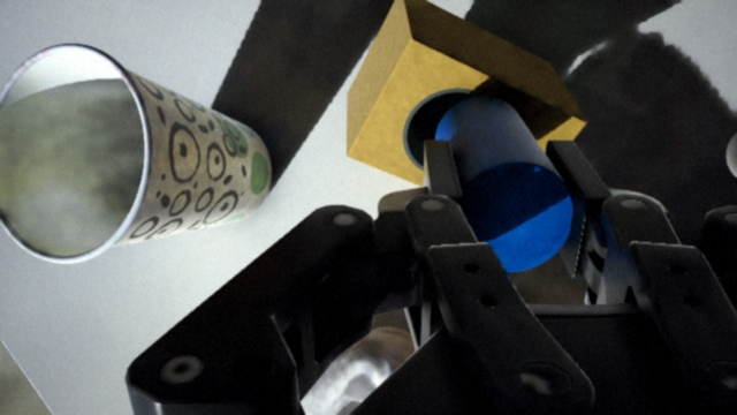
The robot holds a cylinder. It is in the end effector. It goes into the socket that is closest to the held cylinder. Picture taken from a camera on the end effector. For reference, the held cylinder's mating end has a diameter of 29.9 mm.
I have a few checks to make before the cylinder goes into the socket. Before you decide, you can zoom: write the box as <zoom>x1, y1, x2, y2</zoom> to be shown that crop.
<zoom>280, 0, 630, 350</zoom>
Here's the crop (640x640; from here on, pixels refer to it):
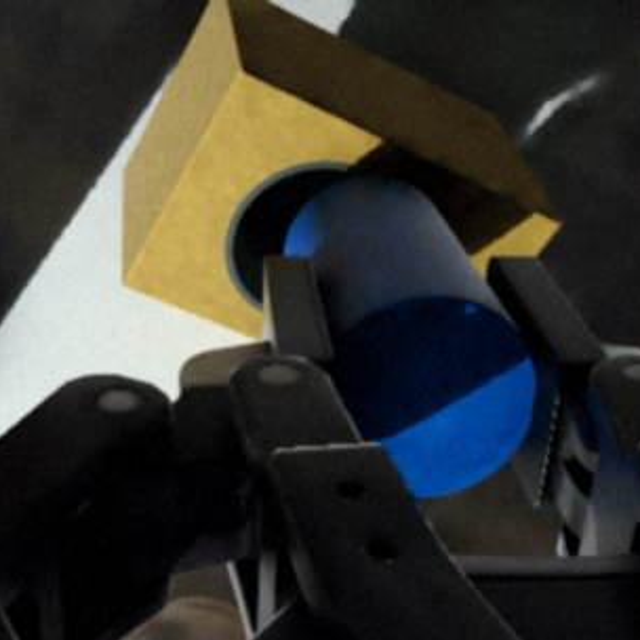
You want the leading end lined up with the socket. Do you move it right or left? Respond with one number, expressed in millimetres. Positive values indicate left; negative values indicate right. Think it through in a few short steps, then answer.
Leading end at (365, 254), socket at (317, 247)
Gap along the axis ≈ 3.9 mm
Pushed straight in, it lands at (361, 244)
Its miss has a component of 42.6 px right
Scale that way ≈ 5.54 px/mm
Offset = 42.6 / 5.54 = 7.7 mm
Answer: 7.7
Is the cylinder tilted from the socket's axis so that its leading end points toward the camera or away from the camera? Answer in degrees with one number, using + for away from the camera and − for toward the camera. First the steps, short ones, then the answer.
Leading end at (365, 254)
50 mm back along its center line: (416, 371)
If it were straight, that would be at (423, 429)
The difference has a component of 53.1 px toward the camera
At about 5.4 px/mm, that's 53.1 / 5.4 = 9.8 mm
Its tail end leans asin(9.8 / 50) = 11° that way, so its leading end points away from the camera
Answer: 11
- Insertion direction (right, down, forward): [-0.02, -0.60, 0.80]
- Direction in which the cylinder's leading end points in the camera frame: [0.02, -0.43, 0.90]
